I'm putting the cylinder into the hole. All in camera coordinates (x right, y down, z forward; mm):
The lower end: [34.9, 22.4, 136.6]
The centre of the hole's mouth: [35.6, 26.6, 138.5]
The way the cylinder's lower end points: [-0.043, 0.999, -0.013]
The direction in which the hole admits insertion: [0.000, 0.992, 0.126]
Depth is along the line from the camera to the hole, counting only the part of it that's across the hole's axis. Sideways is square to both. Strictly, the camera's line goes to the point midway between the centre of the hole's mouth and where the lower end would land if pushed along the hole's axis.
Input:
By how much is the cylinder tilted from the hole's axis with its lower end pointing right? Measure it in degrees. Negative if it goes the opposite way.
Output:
0
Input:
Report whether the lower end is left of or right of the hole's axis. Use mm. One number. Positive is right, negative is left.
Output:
-0.3
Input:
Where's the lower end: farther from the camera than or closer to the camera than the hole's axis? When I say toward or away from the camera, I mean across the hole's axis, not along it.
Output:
Closer
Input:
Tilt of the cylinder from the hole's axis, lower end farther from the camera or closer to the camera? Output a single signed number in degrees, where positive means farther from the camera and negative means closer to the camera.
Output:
-8
